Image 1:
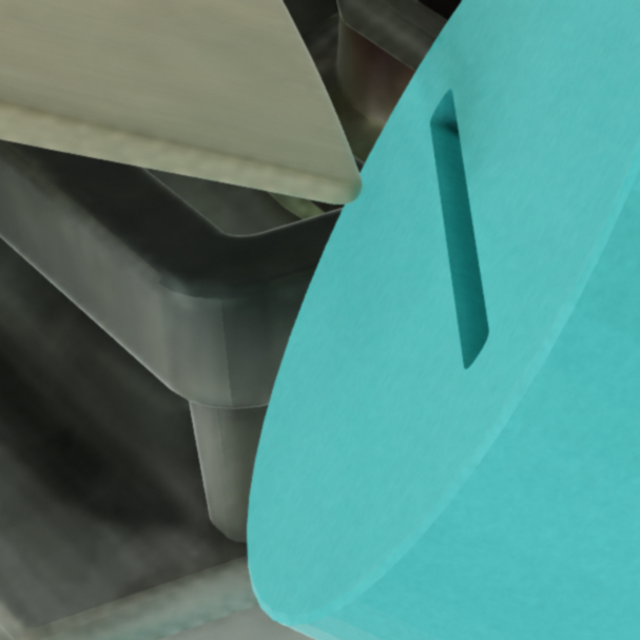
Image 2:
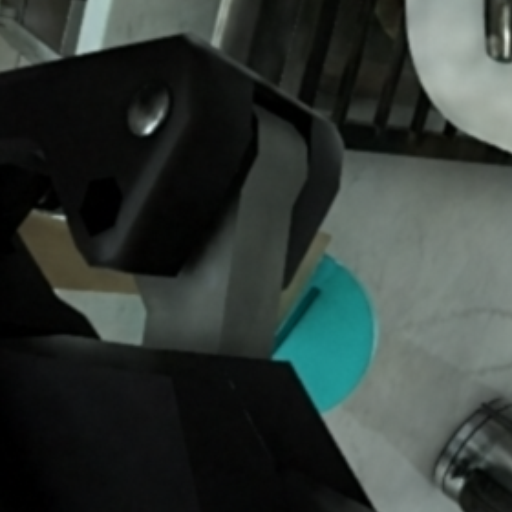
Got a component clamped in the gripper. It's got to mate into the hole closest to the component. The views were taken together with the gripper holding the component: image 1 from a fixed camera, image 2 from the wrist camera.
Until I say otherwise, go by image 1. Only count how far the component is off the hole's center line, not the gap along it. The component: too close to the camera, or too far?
Too far

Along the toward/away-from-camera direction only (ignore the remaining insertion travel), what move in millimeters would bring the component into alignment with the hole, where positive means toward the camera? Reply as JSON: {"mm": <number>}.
{"mm": 29.0}

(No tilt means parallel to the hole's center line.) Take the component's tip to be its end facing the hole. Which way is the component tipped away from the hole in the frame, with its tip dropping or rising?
rising

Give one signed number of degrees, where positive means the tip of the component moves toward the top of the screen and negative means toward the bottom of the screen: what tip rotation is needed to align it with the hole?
-14

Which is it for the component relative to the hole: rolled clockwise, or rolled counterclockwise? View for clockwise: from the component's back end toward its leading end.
Counterclockwise
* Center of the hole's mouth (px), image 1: (457, 220)
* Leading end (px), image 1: (323, 92)
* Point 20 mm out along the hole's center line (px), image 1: (298, 139)
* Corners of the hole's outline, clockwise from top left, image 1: (451, 83), (490, 337), (464, 375), (429, 118)
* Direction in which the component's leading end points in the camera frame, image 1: [0.92, 0.17, 0.35]
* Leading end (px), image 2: (304, 284)
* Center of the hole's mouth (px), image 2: (283, 334)
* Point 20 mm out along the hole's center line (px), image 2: (275, 335)
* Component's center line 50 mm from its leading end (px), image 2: (259, 280)
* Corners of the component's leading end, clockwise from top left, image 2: (327, 238), (332, 241), (280, 329), (276, 326)
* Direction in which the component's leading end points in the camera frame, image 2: [0.46, 0.28, 0.84]
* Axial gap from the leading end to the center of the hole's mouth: 12.9 mm
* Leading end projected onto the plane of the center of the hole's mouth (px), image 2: (307, 285)
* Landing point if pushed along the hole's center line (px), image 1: (419, 141)
